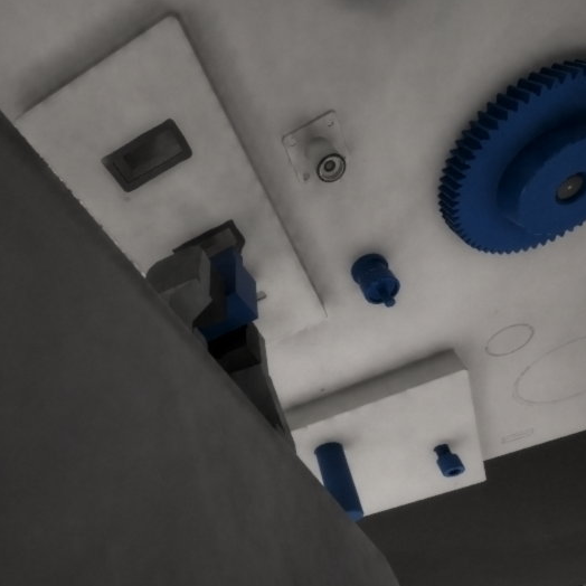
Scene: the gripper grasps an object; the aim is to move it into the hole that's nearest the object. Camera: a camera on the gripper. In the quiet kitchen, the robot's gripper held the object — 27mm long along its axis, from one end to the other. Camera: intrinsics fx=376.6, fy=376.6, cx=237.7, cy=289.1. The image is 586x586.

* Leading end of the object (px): (218, 264)
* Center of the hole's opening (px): (212, 250)
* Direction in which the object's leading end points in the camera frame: [-0.02, -0.65, 0.76]
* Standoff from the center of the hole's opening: 5 mm
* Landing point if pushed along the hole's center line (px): (217, 256)
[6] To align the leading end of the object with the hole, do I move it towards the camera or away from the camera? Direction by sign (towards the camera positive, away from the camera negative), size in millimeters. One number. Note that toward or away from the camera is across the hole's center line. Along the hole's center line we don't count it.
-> +3
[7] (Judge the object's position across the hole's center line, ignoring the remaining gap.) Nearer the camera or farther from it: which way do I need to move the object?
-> Nearer the camera.
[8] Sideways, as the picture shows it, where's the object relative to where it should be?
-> Too far right
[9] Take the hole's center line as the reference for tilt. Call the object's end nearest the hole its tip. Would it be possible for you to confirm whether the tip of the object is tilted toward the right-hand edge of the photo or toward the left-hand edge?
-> It is tilted toward the right-hand edge.
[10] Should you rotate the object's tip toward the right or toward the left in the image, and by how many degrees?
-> Toward the left, 5°
